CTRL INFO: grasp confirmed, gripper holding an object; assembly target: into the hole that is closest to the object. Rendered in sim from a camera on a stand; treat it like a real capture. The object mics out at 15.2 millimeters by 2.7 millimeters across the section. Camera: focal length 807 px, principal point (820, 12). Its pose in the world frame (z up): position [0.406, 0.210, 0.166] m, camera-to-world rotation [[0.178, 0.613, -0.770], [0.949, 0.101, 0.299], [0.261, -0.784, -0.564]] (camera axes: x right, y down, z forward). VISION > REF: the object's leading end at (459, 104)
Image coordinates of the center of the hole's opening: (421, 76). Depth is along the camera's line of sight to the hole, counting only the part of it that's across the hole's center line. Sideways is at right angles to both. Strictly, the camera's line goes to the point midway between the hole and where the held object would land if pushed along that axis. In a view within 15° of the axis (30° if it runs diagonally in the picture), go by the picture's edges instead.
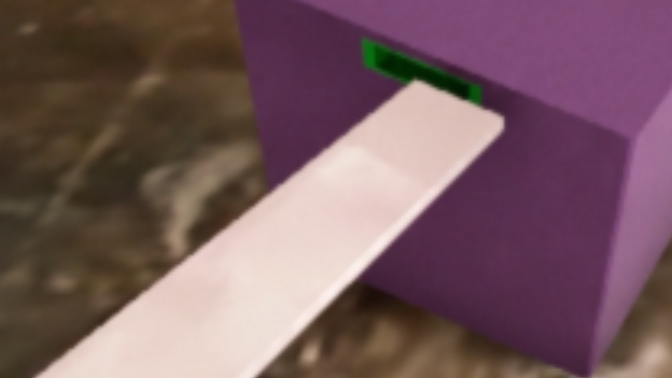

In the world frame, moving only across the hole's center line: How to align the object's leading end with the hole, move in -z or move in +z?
-z
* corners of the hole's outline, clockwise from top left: (374, 45), (469, 85), (469, 107), (375, 67)
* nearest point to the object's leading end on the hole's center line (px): (399, 94)
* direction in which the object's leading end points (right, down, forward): [0.25, -0.46, 0.85]
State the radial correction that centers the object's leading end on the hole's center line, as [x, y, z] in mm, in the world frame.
[-4.7, -9.3, -3.2]
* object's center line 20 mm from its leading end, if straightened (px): (364, 194)
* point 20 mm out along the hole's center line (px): (327, 156)
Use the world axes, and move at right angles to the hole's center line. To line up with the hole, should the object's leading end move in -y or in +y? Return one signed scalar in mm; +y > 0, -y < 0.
-9
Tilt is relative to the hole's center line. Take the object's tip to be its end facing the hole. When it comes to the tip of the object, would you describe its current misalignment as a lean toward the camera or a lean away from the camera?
Away
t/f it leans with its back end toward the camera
true
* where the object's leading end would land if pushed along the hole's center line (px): (479, 85)
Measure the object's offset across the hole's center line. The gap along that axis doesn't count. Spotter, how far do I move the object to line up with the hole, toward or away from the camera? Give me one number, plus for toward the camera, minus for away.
-8 mm
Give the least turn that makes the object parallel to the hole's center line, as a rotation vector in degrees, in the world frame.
[1, 3, 0]
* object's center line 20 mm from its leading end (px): (363, 189)
